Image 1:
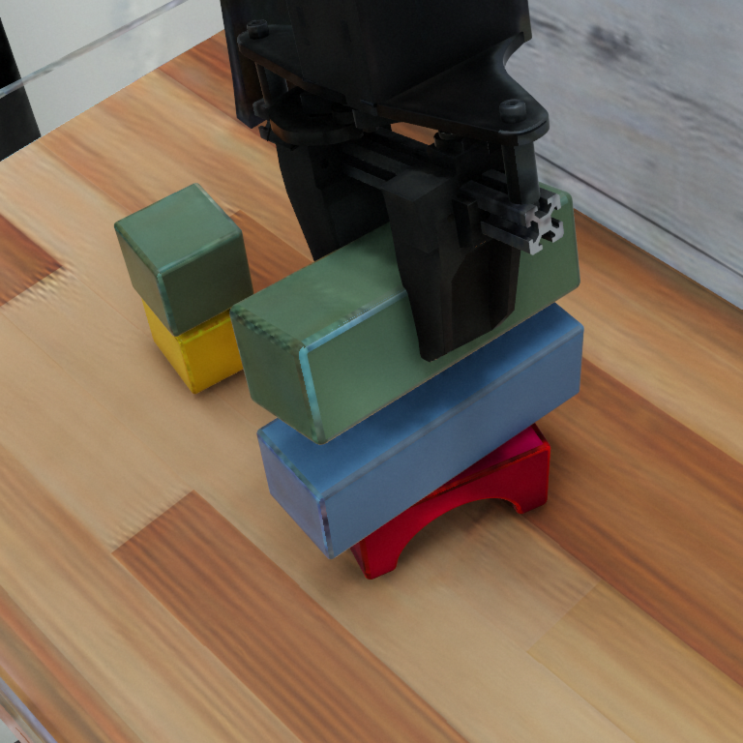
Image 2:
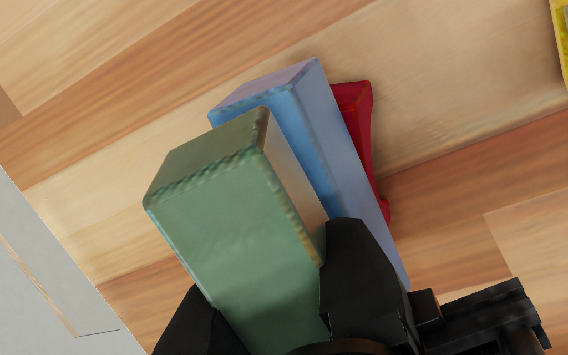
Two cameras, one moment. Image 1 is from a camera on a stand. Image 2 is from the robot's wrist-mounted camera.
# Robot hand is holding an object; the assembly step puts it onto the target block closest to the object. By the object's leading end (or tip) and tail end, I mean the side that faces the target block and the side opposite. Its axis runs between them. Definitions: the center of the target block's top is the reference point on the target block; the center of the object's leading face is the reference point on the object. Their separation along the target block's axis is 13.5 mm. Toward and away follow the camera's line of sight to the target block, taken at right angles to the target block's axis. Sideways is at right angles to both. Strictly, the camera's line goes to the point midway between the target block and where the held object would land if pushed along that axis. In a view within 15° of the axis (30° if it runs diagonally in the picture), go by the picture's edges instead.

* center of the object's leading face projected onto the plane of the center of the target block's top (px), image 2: (305, 230)
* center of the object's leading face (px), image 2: (292, 255)
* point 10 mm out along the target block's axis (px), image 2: (297, 248)
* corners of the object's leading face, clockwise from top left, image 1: (250, 402), (505, 253), (583, 287), (320, 450)
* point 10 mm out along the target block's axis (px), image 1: (420, 351)
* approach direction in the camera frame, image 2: [0.30, -0.45, 0.84]

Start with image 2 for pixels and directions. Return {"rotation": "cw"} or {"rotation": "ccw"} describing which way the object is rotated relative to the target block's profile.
{"rotation": "ccw"}

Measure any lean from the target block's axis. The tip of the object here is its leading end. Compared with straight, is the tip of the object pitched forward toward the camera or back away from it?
The tip is pitched back away from the camera.

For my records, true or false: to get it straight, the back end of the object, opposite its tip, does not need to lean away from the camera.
False
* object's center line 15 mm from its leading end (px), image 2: (291, 287)
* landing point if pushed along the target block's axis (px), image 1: (423, 377)
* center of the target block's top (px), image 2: (306, 230)
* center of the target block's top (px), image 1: (422, 376)

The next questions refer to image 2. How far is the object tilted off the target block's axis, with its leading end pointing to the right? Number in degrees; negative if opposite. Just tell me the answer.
-14

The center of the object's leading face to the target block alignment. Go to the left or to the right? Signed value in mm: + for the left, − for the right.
-0.3
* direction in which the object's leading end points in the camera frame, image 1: [0.17, 0.81, 0.56]

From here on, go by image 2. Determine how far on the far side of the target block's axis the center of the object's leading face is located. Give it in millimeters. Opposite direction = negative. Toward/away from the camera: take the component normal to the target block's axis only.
0.2
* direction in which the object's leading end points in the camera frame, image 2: [0.03, -0.43, 0.90]
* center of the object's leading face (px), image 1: (420, 344)

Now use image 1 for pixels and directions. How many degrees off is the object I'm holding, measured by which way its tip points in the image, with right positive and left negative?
5°
